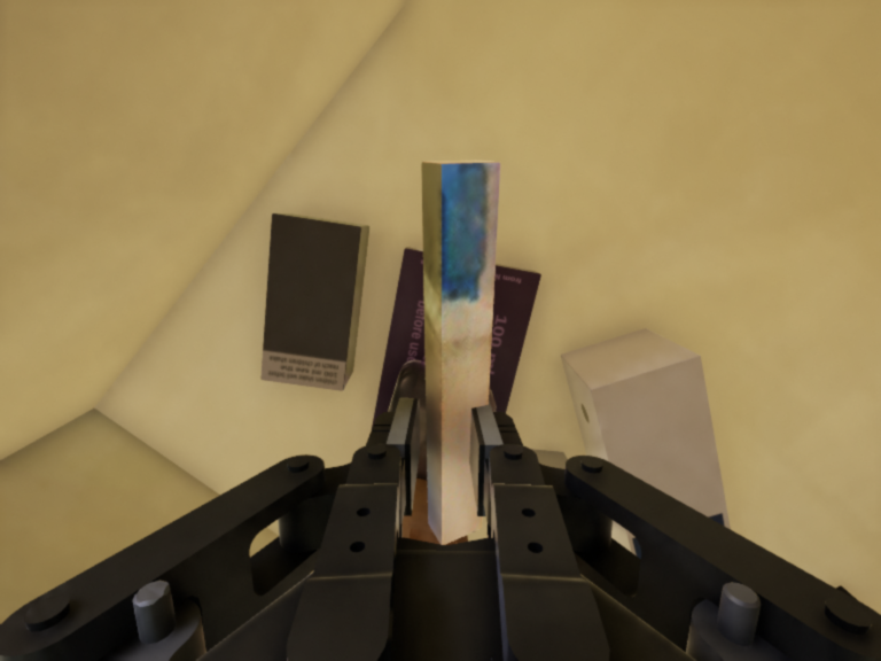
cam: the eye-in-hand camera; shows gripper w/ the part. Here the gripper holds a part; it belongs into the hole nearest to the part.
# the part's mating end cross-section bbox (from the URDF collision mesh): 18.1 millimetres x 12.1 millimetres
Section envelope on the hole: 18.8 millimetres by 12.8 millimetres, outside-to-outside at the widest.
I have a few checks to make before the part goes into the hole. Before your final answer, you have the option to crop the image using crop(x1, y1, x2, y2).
crop(310, 370, 560, 620)
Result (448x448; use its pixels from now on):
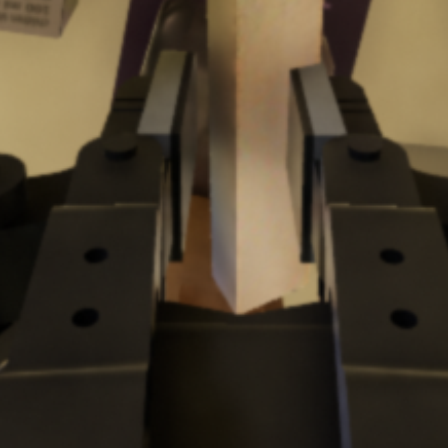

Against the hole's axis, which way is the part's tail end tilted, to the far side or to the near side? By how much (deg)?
Near side, 13°

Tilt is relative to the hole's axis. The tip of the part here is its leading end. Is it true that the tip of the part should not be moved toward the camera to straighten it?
No

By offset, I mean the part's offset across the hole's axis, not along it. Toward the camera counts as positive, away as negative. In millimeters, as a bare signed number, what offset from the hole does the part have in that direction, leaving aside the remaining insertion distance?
-7.9

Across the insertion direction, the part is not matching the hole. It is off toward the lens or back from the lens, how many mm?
Back from the lens, 7.9 mm.

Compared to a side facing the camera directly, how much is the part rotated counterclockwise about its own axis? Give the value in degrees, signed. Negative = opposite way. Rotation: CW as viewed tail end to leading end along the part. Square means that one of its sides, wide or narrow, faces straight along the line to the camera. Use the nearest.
+30

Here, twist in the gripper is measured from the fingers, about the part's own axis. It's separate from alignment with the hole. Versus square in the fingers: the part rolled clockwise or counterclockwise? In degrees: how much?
Counterclockwise, 27°

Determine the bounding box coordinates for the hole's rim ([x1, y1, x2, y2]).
[177, 283, 266, 346]

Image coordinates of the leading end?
[260, 280]

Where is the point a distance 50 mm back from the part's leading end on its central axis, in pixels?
[263, 89]

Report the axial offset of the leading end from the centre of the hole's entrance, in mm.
5.0 mm

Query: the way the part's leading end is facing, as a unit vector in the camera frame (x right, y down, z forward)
[0.00, 0.92, 0.40]

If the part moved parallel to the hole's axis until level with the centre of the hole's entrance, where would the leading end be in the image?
[253, 299]

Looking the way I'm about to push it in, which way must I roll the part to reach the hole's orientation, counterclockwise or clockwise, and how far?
Clockwise, 27°.

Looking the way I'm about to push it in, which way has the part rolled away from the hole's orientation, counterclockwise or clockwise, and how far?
Counterclockwise, 27°.

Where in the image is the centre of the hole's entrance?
[222, 313]

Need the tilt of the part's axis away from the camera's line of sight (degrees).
42°

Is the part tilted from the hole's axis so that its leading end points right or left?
Right

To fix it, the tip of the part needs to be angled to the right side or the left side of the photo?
It needs to be angled to the left side.

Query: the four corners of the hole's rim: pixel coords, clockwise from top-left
[180, 283], [263, 301], [266, 346], [177, 327]
